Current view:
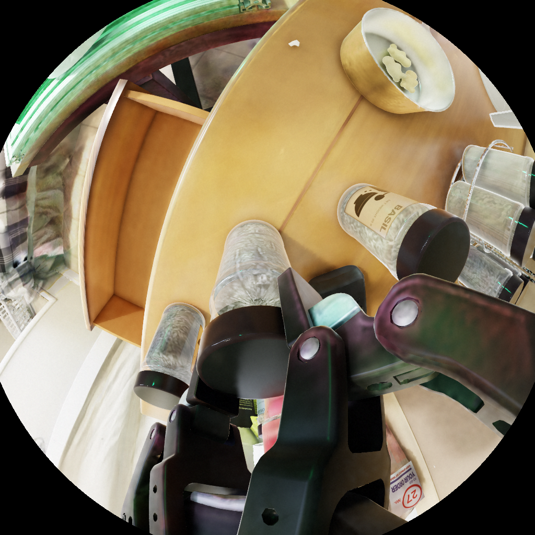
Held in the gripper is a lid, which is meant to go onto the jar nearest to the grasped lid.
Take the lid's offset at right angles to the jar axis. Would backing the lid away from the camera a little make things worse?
Yes
